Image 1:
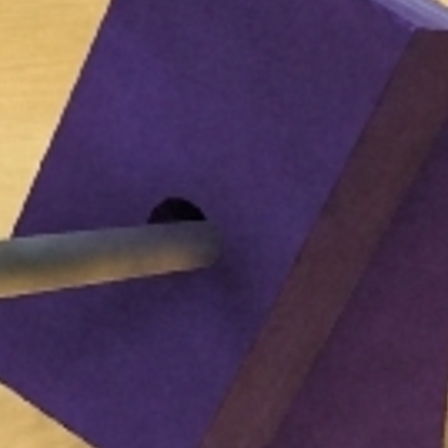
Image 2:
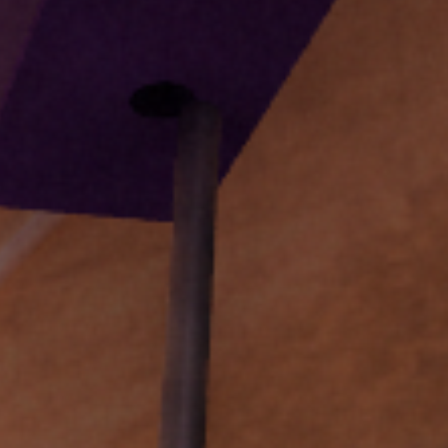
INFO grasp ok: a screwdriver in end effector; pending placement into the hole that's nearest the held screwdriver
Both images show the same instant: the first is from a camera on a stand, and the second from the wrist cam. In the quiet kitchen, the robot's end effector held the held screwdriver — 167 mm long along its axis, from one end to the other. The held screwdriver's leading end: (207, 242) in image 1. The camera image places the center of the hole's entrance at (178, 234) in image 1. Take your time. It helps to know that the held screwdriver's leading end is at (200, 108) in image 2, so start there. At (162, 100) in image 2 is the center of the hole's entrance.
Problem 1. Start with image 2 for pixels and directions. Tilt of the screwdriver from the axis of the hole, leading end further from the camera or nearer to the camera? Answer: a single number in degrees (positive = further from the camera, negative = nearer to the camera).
1
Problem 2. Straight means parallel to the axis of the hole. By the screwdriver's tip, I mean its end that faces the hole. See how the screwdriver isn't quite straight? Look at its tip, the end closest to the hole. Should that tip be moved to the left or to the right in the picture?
Left
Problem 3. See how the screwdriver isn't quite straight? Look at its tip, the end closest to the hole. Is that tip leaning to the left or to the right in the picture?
Right
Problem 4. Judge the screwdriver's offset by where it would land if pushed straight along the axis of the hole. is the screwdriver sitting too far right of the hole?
yes
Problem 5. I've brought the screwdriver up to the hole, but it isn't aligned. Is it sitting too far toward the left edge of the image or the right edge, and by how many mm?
The right edge, 4 mm
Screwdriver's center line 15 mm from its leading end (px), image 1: (119, 254)
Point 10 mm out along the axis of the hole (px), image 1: (131, 245)
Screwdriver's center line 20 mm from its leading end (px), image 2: (192, 265)
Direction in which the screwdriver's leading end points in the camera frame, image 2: [0.05, -0.85, 0.53]
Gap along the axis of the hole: 2 mm
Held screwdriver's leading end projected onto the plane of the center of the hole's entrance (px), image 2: (198, 96)
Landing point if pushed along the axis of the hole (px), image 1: (213, 240)
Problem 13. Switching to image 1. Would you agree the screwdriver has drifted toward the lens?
Yes
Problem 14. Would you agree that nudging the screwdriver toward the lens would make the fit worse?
Yes
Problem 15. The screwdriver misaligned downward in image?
Yes
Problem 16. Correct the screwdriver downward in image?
No
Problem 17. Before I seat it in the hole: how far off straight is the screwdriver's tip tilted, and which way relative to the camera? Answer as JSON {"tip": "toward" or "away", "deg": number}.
{"tip": "toward", "deg": 6}
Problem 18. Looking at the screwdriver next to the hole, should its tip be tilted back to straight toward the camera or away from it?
Its tip should be tilted back away from the camera.
